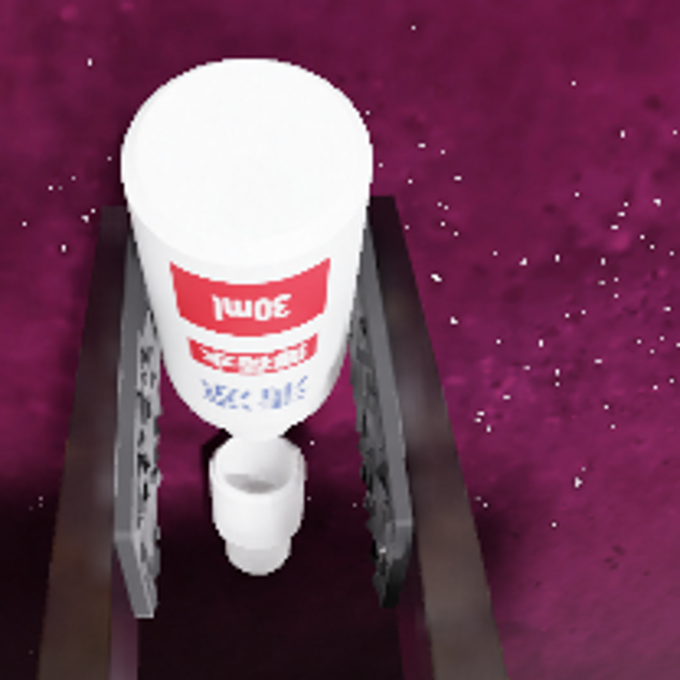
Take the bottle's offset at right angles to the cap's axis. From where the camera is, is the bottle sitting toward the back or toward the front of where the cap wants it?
front

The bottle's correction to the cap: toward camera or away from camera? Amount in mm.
Away from camera, 3 mm.

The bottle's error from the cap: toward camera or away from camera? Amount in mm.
Toward camera, 3 mm.

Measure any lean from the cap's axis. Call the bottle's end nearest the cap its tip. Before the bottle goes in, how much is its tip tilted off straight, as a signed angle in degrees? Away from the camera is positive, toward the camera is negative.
+24°

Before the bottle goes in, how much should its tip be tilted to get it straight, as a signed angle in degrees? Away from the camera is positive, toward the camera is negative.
-24°

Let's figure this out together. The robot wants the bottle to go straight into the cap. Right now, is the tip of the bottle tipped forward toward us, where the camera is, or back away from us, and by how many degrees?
Back away from us, 24 degrees.
